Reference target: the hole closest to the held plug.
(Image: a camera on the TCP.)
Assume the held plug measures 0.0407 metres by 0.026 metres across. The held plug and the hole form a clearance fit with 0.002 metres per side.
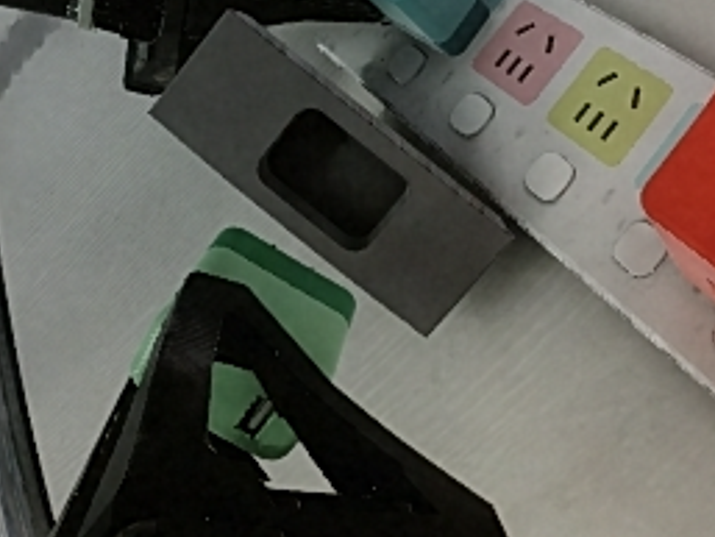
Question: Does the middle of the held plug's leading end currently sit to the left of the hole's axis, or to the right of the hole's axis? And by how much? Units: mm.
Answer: left, 9.8 mm
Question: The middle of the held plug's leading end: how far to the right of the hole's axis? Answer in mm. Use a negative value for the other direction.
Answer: -9.8
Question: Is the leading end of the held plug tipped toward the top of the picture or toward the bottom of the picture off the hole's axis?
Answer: up
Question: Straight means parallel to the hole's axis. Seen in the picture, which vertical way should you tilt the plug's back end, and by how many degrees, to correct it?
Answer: Up, 14.2°
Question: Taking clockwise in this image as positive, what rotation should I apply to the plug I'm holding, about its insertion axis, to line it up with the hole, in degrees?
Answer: +7.9°
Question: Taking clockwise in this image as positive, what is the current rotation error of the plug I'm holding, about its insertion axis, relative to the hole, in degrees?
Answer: -7.9°
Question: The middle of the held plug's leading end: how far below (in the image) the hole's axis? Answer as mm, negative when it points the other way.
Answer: +19.6
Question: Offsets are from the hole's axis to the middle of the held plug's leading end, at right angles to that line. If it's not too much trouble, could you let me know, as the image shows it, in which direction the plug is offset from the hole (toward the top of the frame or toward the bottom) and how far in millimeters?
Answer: Toward the bottom of the frame, 19.6 mm
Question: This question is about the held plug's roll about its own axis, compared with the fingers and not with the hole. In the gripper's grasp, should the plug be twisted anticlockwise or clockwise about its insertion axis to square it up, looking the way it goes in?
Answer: Clockwise
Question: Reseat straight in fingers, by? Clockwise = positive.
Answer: +2.5°
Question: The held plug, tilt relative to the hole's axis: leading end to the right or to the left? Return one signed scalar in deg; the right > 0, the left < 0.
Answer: +6.3
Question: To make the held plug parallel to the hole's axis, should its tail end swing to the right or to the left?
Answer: right
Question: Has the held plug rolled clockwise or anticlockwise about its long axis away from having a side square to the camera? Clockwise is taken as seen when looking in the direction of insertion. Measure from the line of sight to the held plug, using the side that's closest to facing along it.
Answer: clockwise
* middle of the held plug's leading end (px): (289, 262)
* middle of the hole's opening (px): (332, 180)
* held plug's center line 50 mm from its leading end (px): (236, 365)
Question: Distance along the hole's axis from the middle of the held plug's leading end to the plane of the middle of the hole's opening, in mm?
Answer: Unclear when looking along the axis: probably 13 to 37 mm. A side view would help.
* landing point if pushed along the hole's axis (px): (301, 240)
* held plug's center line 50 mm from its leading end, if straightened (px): (257, 320)
